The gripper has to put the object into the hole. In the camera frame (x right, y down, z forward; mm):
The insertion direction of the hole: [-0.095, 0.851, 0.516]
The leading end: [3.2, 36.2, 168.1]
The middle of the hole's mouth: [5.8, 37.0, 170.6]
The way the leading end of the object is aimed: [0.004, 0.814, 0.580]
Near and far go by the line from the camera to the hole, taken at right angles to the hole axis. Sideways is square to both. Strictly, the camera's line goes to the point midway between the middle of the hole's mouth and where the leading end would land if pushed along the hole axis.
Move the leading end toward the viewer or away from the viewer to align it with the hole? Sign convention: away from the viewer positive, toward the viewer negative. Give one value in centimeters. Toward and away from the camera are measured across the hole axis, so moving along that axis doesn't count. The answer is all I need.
0.21
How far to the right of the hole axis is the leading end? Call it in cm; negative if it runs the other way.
-0.25
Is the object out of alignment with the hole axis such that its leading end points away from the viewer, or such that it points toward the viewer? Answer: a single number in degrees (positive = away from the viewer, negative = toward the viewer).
5
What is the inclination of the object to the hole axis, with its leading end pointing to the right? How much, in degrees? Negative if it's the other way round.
5
